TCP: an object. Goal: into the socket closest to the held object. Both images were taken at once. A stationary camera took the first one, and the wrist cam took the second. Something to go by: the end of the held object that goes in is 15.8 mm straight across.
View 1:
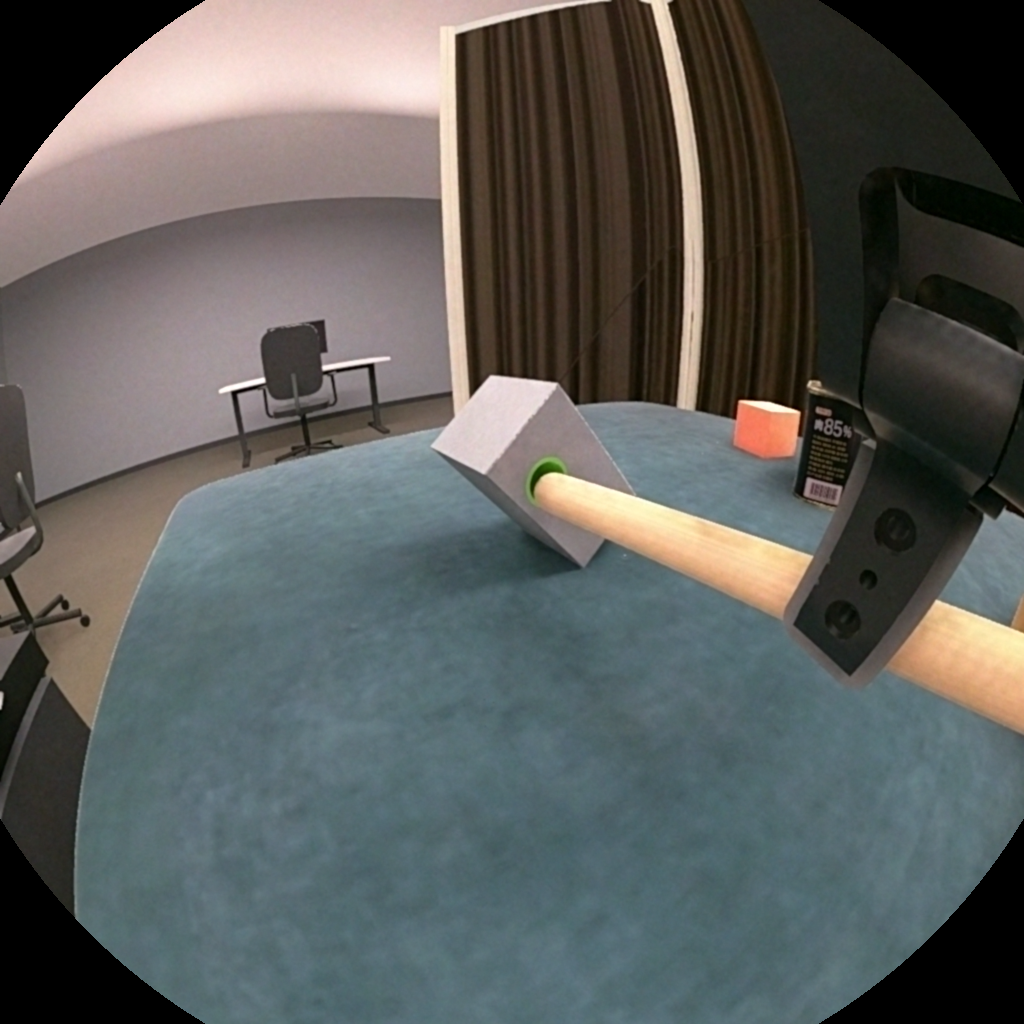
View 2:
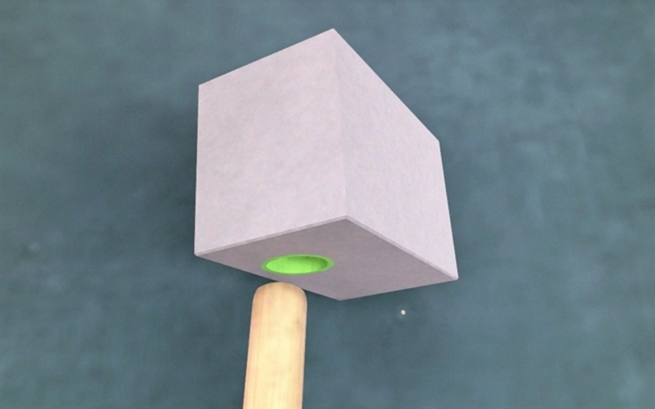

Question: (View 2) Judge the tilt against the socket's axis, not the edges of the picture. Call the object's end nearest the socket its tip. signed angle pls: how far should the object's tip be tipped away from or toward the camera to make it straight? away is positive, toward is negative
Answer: -8.8°

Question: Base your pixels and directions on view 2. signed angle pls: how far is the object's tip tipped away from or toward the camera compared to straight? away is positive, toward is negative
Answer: +8.8°

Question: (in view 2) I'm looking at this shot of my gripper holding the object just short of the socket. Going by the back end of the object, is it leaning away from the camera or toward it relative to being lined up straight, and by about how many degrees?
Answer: Toward the camera, 8.8°

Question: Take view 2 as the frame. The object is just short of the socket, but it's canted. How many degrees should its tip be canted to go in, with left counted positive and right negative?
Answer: +5.6°

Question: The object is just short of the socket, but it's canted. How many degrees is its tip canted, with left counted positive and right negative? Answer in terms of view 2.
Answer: -5.6°

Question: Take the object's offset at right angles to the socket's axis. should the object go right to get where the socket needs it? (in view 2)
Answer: yes
